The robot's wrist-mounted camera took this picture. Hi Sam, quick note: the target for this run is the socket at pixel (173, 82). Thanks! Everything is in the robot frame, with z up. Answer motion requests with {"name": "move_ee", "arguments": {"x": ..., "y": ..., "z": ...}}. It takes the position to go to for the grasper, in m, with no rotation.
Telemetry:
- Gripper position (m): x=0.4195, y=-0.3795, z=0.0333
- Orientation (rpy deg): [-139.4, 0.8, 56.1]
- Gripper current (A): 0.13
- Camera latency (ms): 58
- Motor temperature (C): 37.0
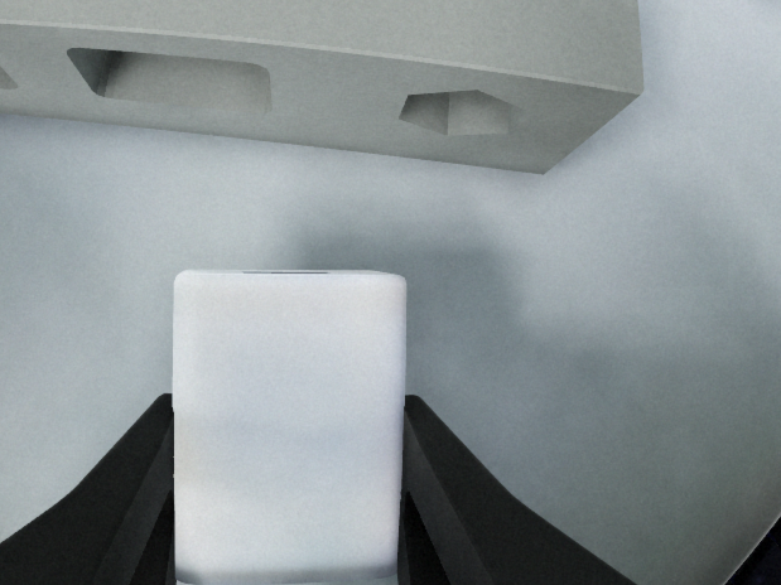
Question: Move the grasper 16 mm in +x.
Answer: {"name": "move_ee", "arguments": {"x": 0.4355, "y": -0.3795, "z": 0.0333}}
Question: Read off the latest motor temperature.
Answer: 37.0 C
